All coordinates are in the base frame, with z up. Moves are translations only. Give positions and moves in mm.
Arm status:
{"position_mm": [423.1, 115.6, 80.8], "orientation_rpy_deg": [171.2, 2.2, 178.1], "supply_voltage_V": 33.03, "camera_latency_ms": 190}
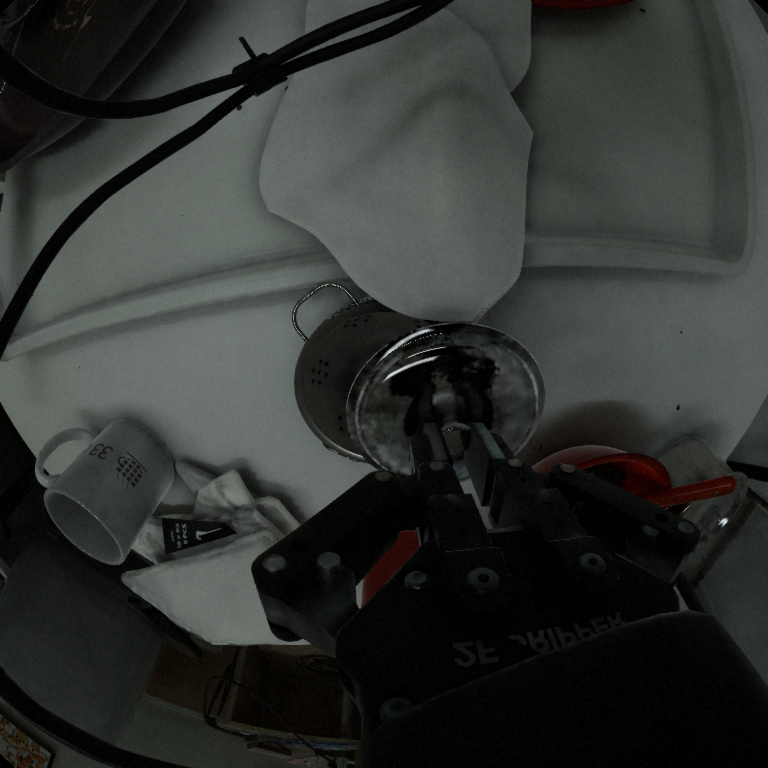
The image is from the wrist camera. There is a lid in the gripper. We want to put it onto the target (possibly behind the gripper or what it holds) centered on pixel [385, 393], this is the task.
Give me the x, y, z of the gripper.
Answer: [423.1, 115.6, 80.8]
